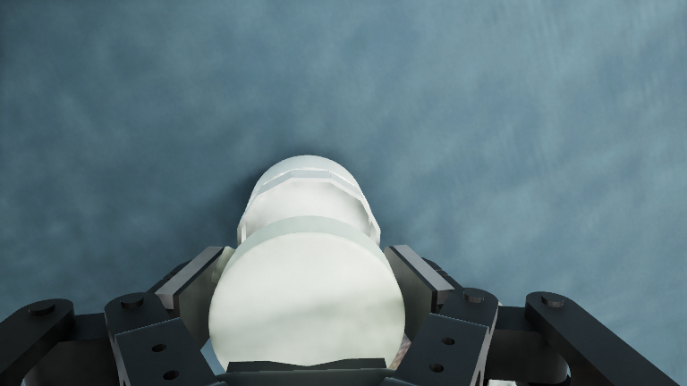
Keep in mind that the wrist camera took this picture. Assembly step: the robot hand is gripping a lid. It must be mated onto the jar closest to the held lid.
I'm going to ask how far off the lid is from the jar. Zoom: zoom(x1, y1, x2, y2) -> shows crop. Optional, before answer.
zoom(110, 16, 480, 386)
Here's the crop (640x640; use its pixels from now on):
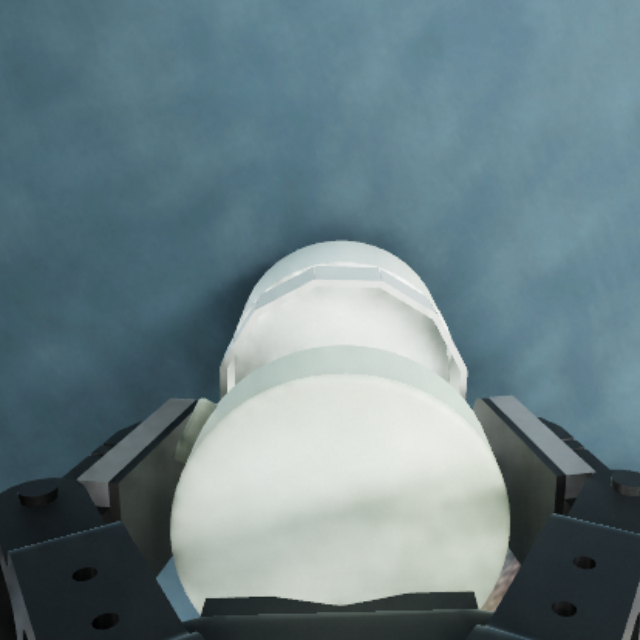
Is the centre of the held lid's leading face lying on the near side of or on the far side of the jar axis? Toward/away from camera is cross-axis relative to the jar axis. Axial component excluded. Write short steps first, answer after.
Leading end at (343, 487), jar at (344, 399)
Gap along the axis ≈ 25.2 mm
Pushed straight on, it lands at (340, 429)
Its miss has a component of 29.5 px to the far side
Scale that way ≈ 4.47 px/mm
Offset = 29.5 / 4.47 = 6.6 mm
Answer: Far side
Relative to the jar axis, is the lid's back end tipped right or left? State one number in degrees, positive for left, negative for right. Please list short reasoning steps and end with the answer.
Leading end at (343, 487)
10 mm back along its center line: (343, 517)
If it were straight, that would be at (344, 517)
The difference has a component of 1.4 px left
At about 6.08 px/mm, that's 1.4 / 6.08 = 0.2 mm
Its back end leans asin(0.2 / 10) = 1° that way, so its leading end points right
Answer: +1
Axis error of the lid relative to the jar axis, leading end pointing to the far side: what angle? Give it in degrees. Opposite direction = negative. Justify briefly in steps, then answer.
Leading end at (343, 487)
10 mm back along its center line: (343, 517)
If it were straight, that would be at (344, 517)
The difference has a component of 0.3 px to the near side
At about 5.42 px/mm, that's 0.3 / 5.42 = 0.1 mm
Its back end leans asin(0.1 / 10) = 1° that way, so its leading end points to the far side
Answer: +1
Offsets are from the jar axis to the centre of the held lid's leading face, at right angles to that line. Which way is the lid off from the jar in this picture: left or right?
left
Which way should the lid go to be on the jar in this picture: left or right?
right
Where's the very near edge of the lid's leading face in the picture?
(335, 343)
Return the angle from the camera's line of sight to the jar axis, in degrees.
22°
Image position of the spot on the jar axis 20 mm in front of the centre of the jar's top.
(347, 440)
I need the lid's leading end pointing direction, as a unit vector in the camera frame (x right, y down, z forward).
[-0.07, -0.25, 0.96]
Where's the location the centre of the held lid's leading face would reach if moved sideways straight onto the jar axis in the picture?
(348, 453)
